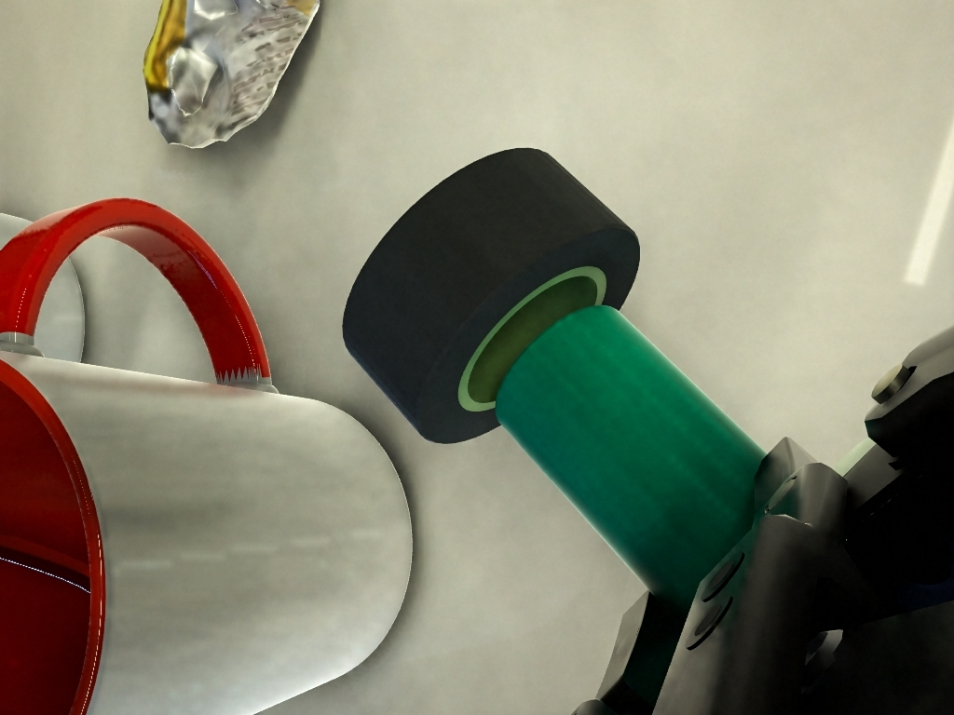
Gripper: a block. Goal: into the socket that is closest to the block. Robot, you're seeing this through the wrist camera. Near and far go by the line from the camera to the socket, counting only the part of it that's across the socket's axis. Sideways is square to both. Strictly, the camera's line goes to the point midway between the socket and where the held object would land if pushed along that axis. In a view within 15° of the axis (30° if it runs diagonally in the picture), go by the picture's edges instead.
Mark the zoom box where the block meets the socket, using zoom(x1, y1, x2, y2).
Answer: zoom(360, 240, 770, 650)
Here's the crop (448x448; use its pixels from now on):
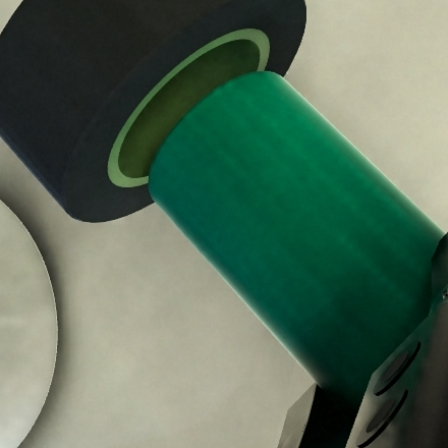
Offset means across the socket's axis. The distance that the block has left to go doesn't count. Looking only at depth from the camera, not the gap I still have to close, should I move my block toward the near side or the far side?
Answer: Toward the near side.
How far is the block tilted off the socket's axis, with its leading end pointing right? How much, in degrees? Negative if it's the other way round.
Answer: 0.4
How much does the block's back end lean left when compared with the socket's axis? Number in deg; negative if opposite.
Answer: 0.4
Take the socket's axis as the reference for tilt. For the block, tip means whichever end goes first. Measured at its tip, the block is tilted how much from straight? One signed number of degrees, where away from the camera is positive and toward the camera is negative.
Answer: +6.2°
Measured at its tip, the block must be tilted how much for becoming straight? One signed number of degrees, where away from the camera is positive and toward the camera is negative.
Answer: -6.2°
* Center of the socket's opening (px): [190, 110]
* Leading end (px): [216, 137]
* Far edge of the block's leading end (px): [241, 163]
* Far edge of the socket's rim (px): [212, 133]
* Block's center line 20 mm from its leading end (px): [298, 223]
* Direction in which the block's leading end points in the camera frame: [-0.59, -0.65, 0.49]
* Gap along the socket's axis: 4 mm
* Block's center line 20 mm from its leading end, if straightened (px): [302, 225]
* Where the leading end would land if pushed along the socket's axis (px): [200, 120]
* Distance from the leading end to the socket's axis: 6 mm
